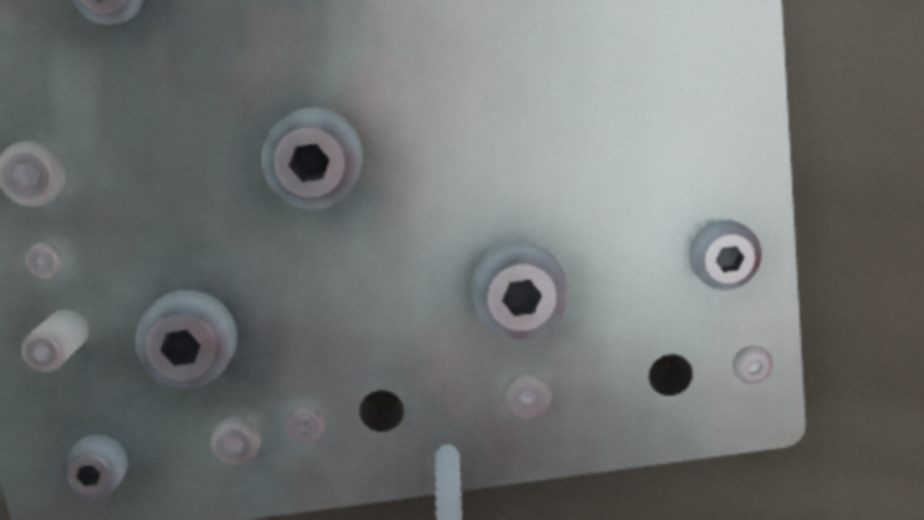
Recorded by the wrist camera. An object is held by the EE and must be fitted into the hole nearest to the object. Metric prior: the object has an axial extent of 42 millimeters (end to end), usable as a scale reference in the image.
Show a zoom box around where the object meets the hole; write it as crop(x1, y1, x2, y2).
crop(280, 230, 570, 520)
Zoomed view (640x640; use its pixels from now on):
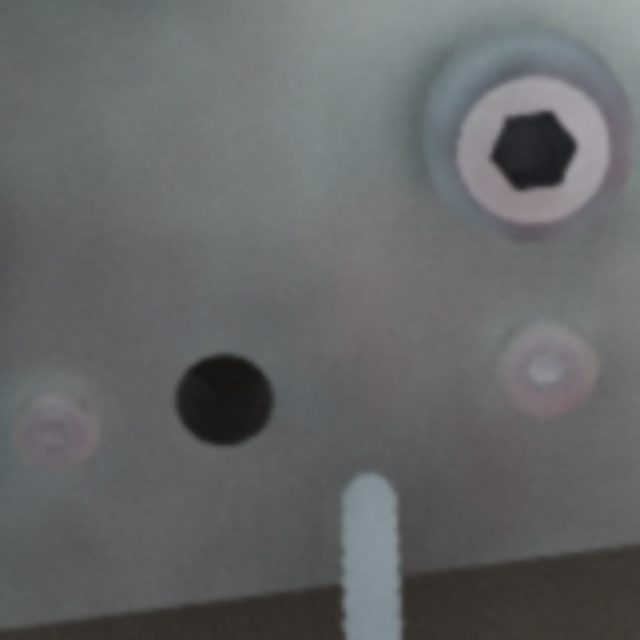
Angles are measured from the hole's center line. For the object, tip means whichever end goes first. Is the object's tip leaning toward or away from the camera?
It's leaning toward the camera.
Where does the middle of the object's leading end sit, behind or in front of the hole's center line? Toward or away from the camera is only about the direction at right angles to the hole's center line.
behind
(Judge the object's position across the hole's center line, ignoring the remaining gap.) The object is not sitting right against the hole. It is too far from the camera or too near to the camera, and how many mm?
Too far from the camera, by 2.9 mm.
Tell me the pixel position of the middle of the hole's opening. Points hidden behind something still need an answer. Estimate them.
(224, 400)
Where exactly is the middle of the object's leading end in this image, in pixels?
(369, 492)
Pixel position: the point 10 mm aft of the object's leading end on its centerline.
(372, 600)
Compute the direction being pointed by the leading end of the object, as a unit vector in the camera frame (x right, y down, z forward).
[-0.03, -0.44, 0.90]
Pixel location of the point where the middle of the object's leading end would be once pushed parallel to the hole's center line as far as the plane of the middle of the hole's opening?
(367, 446)
